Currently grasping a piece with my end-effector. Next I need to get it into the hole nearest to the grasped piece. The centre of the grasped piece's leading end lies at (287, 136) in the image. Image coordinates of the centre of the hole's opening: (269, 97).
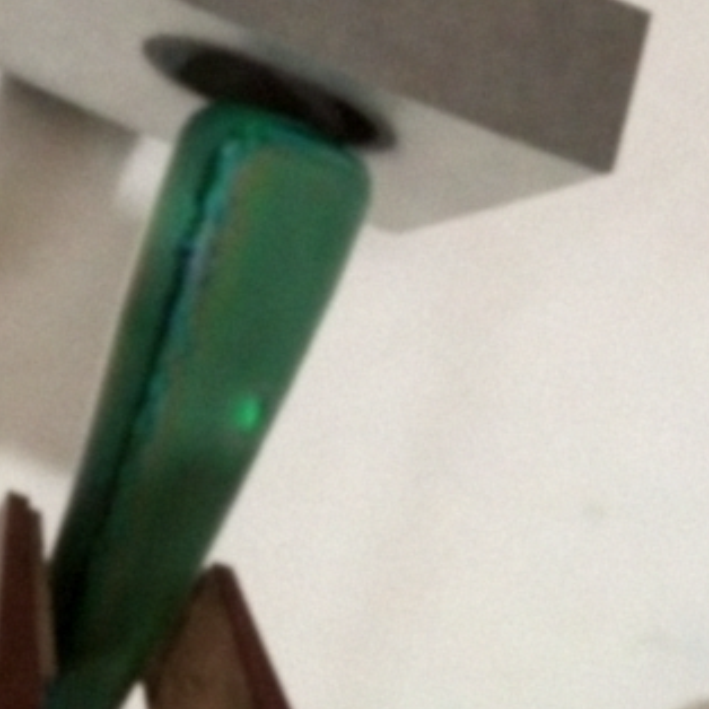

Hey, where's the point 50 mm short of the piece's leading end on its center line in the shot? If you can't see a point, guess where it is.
(172, 441)
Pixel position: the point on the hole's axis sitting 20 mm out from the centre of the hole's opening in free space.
(221, 221)
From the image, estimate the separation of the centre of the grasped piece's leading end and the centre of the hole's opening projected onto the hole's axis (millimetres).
2.6 mm
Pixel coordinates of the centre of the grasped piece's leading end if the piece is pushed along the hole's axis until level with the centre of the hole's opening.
(293, 120)
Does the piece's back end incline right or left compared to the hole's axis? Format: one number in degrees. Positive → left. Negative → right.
0
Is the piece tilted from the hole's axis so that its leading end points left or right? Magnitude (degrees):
0 degrees
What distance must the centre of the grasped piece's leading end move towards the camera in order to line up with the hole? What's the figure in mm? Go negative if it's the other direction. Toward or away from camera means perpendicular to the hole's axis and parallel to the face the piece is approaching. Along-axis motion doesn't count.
7.8
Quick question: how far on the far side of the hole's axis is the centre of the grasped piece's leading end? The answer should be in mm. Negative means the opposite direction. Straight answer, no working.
7.8
